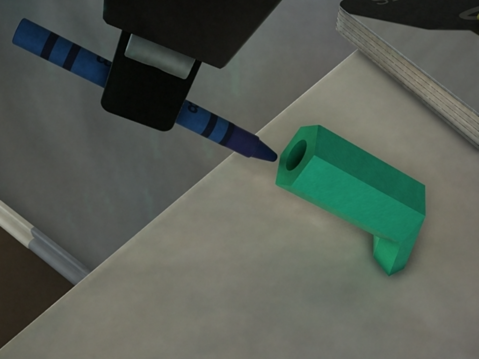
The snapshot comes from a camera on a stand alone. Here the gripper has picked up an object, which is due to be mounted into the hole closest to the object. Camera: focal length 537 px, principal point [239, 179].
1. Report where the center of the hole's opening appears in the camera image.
[296, 155]
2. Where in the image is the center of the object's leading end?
[276, 158]
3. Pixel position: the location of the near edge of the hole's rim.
[302, 158]
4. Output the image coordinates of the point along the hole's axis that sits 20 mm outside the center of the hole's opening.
[242, 126]
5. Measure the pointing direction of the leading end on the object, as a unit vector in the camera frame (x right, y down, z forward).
[0.86, 0.40, 0.32]
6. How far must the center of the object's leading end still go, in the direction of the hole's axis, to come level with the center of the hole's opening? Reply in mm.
1.8 mm
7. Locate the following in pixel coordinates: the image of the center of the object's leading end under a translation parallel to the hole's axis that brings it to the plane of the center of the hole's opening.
[280, 161]
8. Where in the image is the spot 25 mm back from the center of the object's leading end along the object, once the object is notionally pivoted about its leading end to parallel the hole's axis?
[211, 124]
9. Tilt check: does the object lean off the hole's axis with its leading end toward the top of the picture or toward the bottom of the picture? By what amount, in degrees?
1° up
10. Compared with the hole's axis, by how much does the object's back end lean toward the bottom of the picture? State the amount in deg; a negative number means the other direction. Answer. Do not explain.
+1
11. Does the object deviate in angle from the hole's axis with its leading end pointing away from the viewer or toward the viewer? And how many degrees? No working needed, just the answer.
1° toward
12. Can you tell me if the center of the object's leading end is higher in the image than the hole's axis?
No
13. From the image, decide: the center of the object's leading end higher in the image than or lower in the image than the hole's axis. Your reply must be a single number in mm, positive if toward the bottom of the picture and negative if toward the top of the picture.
+4.0
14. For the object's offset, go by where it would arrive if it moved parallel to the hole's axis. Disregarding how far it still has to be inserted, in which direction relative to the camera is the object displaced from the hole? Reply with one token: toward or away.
away
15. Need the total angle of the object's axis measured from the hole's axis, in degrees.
2
